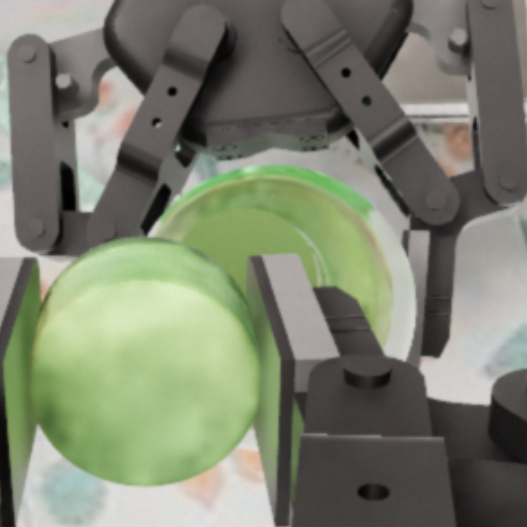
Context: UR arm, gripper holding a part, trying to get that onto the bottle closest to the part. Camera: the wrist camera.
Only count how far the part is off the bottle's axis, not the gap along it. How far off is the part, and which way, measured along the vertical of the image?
11.0 mm toward the bottom
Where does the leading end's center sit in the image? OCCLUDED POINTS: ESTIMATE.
(144, 339)
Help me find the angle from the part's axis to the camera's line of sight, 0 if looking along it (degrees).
22
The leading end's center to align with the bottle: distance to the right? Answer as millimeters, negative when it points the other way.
10.1
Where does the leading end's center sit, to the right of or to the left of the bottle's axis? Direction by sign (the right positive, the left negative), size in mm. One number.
-10.1
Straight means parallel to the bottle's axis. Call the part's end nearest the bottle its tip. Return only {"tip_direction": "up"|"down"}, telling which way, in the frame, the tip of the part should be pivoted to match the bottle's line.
{"tip_direction": "down"}
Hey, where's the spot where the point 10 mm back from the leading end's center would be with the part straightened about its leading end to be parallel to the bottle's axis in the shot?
(129, 335)
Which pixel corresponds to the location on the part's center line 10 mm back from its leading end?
(144, 367)
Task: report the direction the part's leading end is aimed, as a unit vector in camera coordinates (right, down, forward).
[-0.03, -0.13, 0.99]
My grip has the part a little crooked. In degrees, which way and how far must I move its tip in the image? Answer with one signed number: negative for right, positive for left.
-11°
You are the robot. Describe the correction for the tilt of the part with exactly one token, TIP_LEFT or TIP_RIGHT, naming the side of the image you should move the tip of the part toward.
TIP_RIGHT
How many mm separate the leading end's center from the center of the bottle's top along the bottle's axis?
Can't tell exactly from nearly end-on: about 15 to 34 mm. A side view would settle it.
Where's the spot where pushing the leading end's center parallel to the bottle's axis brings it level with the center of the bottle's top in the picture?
(182, 347)
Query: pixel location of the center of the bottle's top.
(242, 281)
